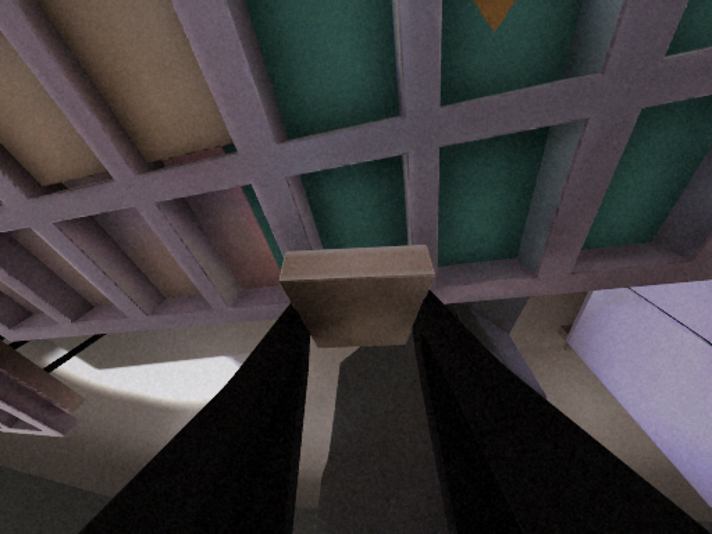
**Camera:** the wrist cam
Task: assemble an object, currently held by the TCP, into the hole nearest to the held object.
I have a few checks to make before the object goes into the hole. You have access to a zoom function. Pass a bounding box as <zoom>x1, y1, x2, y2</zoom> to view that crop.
<zoom>170, 60, 560, 450</zoom>
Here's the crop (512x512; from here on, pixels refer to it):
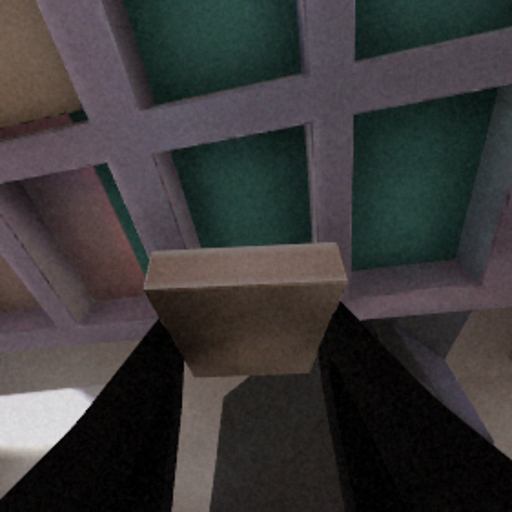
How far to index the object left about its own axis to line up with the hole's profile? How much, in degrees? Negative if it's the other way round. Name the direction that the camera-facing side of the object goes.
8
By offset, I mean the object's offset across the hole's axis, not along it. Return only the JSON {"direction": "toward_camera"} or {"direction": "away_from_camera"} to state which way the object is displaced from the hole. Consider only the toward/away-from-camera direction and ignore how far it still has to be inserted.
{"direction": "away_from_camera"}
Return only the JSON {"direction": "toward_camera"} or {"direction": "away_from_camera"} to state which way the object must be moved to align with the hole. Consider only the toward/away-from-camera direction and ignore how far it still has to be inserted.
{"direction": "toward_camera"}
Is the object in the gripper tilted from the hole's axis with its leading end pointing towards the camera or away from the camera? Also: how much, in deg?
Towards, 18°
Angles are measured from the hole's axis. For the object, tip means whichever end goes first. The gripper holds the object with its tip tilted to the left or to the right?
The tip is tilted to the left.
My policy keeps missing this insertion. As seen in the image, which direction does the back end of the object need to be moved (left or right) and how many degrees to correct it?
Left, 5 degrees
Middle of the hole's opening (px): (248, 237)
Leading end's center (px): (247, 309)
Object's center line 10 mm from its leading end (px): (249, 344)
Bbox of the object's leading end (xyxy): [150, 240, 337, 348]
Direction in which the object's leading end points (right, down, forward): [-0.02, -0.80, 0.59]
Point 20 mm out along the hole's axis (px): (245, 275)
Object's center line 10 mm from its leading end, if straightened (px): (246, 336)
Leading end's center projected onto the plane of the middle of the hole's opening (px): (250, 268)
